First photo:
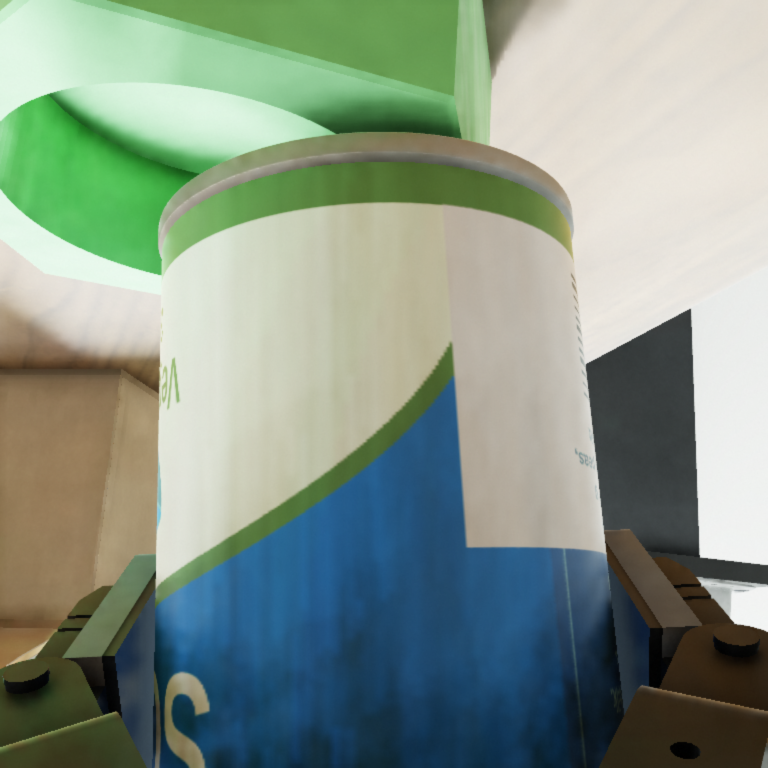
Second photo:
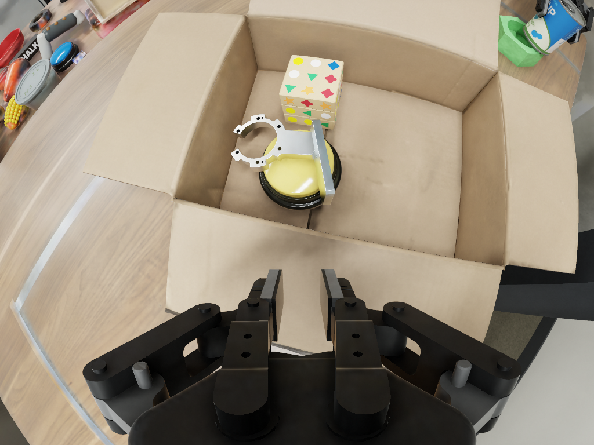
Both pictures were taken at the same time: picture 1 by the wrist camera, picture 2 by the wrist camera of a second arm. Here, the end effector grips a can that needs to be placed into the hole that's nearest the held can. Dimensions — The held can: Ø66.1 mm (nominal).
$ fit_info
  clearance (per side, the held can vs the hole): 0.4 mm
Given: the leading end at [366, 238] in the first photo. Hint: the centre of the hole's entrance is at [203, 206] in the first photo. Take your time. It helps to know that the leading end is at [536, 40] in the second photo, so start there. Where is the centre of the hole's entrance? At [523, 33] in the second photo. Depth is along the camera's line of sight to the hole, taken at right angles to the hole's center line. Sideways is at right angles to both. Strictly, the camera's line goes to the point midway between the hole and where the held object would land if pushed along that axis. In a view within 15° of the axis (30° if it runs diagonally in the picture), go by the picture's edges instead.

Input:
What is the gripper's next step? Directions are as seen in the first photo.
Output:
Tilt the can's tail end 7° left, pivoting on its leading end. Shift the can 27.2 mm left and 5.0 mm away from the camera. Then slide it straight in.

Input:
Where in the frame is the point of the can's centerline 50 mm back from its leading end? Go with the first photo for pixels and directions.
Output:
[381, 548]

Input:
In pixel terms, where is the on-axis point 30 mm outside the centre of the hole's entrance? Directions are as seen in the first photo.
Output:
[179, 377]

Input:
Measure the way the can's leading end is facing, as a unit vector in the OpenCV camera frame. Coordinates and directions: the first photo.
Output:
[-0.05, -0.96, 0.27]

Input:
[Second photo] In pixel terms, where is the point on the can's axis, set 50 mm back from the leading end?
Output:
[553, 25]

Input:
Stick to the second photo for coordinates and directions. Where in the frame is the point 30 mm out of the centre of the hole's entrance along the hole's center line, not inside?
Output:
[531, 23]

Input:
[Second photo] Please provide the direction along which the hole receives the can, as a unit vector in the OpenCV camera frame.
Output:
[0.04, 0.19, 0.98]

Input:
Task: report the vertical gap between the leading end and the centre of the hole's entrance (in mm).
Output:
4.5 mm

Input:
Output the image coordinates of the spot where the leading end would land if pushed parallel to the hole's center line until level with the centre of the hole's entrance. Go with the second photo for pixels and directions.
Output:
[535, 41]

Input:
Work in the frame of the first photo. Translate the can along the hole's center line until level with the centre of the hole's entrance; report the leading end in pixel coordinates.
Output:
[368, 214]

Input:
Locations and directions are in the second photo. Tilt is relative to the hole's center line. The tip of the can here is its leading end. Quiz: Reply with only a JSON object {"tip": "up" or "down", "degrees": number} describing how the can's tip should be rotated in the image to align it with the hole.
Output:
{"tip": "down", "degrees": 7}

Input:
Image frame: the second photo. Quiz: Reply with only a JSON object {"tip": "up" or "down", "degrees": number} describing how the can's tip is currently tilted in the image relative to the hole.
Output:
{"tip": "up", "degrees": 7}
